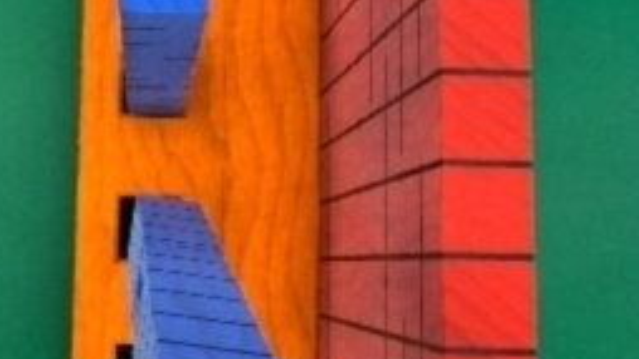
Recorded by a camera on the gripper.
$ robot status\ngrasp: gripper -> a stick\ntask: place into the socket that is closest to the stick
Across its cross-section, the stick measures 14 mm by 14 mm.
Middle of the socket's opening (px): [149, 227]
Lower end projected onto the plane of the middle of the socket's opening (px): [161, 232]
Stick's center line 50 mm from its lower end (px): [175, 274]
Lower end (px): [164, 229]

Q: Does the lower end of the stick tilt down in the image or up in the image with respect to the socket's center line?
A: Up

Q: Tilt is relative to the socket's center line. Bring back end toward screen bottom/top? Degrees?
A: Toward screen top, 11°

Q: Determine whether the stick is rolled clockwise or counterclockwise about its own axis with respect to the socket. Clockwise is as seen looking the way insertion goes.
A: Clockwise

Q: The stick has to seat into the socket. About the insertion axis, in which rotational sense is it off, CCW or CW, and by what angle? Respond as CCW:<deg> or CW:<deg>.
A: CW:7

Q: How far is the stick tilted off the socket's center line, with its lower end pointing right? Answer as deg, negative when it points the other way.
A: -1
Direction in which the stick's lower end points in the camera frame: [-0.06, -0.04, 1.00]
